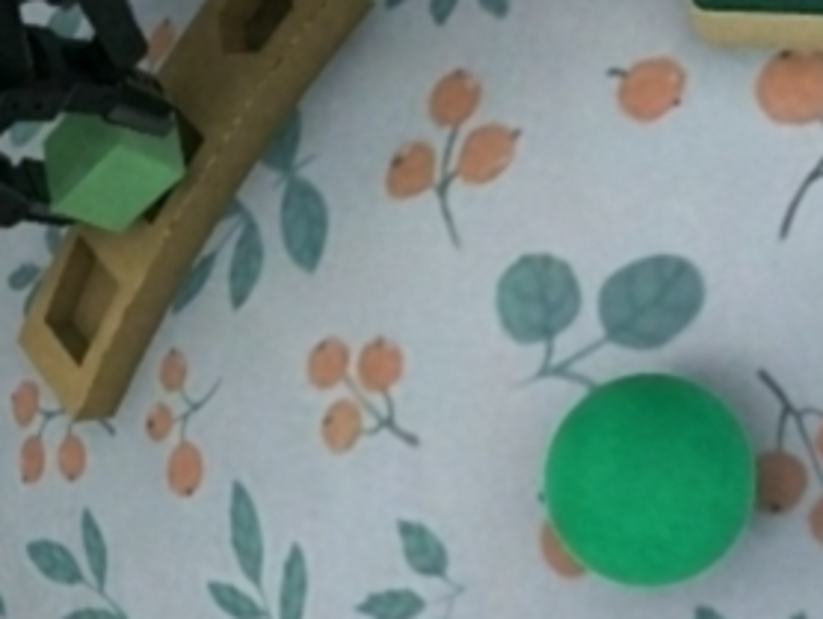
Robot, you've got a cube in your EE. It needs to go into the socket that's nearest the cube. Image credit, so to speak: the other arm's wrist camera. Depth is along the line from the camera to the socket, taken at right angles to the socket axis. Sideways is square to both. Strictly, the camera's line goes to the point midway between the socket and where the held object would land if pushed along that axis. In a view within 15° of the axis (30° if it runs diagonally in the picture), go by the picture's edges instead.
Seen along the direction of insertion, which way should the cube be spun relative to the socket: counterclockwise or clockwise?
It should be spun counterclockwise.
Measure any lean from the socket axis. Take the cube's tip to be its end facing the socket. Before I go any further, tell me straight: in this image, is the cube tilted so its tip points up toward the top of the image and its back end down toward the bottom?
No
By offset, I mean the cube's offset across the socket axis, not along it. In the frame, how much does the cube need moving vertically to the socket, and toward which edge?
4 mm, toward the top edge
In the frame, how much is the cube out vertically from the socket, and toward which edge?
4 mm, toward the bottom edge
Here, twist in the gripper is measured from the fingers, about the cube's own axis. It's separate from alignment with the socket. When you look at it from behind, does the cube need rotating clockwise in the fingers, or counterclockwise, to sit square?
counterclockwise
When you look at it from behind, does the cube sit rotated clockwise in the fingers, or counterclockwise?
clockwise
